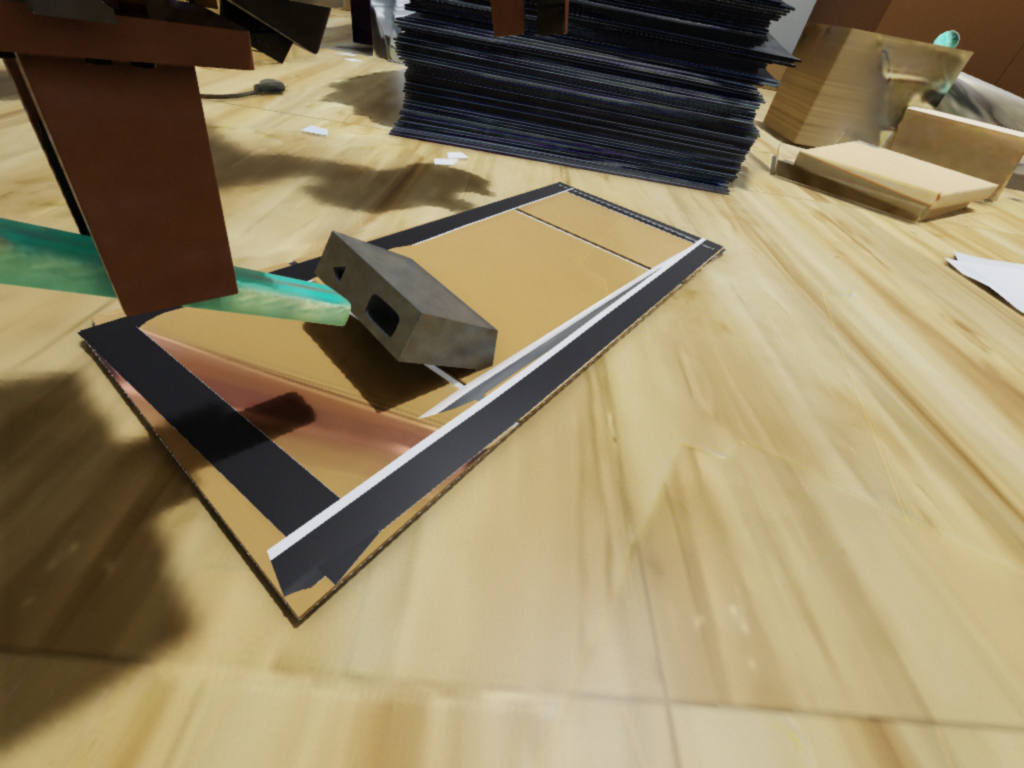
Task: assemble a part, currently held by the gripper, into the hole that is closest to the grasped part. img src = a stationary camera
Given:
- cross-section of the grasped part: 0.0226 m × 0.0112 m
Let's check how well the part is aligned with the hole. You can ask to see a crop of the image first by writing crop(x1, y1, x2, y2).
crop(170, 210, 420, 460)
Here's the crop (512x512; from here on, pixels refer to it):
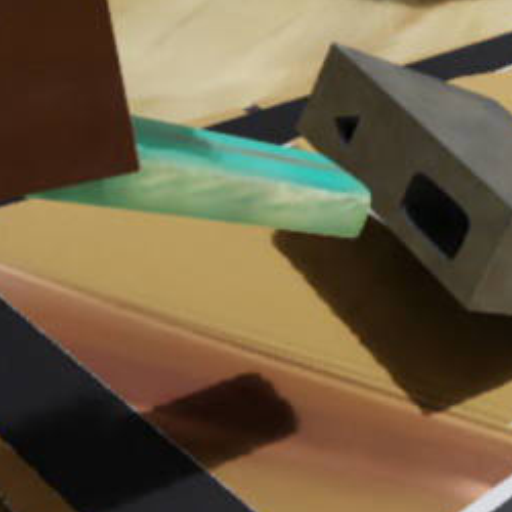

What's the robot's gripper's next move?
Roll the part 6.4° clockwise, as seen from its rear end. Then slide it straight in.

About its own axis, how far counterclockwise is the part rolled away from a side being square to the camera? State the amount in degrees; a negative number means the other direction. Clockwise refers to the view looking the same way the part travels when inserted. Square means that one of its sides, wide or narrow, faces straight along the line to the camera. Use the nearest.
-18.5
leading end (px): [341, 196]
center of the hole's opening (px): [433, 216]
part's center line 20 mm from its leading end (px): [244, 179]
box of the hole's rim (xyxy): [399, 172, 469, 260]
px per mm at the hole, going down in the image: 4.6
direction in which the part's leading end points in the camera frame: [0.54, 0.00, 0.84]
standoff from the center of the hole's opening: 23.4 mm
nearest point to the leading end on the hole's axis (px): [339, 196]
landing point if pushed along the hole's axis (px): [434, 215]
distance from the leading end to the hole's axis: 0.4 mm
